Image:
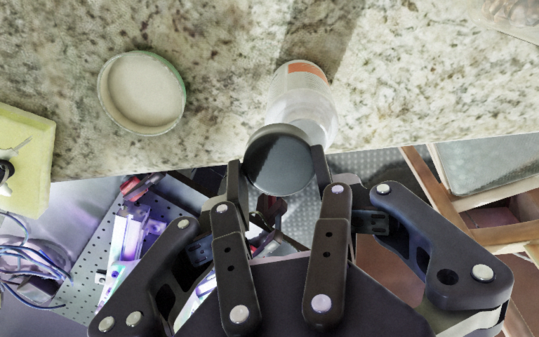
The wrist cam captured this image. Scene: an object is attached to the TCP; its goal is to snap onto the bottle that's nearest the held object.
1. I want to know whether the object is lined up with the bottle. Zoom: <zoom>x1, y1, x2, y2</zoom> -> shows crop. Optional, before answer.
<zoom>190, 70, 340, 220</zoom>
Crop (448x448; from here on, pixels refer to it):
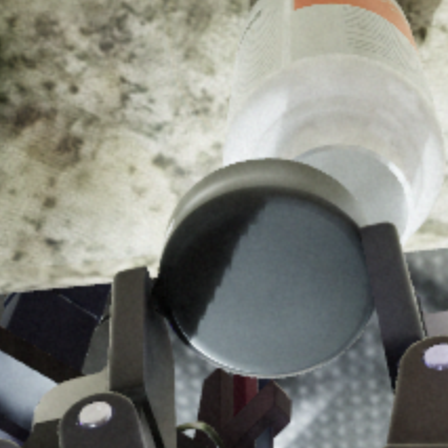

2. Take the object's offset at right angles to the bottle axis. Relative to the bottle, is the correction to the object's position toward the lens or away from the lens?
Away from the lens

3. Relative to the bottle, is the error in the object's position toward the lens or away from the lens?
Toward the lens
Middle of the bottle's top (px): [337, 214]
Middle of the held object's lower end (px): [268, 253]
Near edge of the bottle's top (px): [337, 143]
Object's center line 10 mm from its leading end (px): [268, 279]
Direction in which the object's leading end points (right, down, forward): [0.03, -0.51, 0.86]
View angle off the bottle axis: 27°
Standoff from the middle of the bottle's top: 20.2 mm
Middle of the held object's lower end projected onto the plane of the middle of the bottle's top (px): [270, 206]
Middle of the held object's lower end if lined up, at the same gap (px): [341, 262]
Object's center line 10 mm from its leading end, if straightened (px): [267, 279]
